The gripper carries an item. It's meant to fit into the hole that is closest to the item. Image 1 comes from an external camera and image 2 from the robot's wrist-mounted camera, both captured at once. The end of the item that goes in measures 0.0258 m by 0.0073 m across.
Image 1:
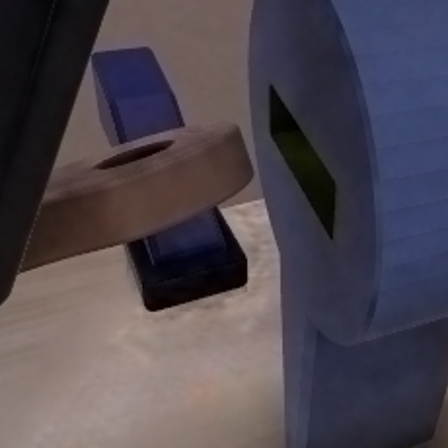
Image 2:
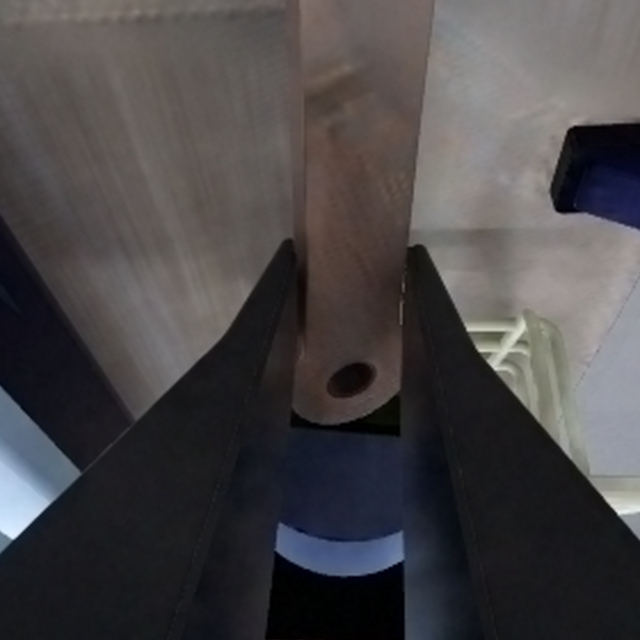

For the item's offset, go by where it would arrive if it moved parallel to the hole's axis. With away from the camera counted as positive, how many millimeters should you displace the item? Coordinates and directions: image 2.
2.8 mm

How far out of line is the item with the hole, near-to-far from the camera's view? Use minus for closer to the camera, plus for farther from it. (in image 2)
-2.8 mm

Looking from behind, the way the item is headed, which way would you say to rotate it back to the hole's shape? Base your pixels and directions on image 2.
Clockwise.

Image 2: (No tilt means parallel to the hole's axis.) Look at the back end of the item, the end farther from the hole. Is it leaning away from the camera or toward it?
Away

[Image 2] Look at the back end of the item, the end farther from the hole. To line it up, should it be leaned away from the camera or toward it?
Toward it
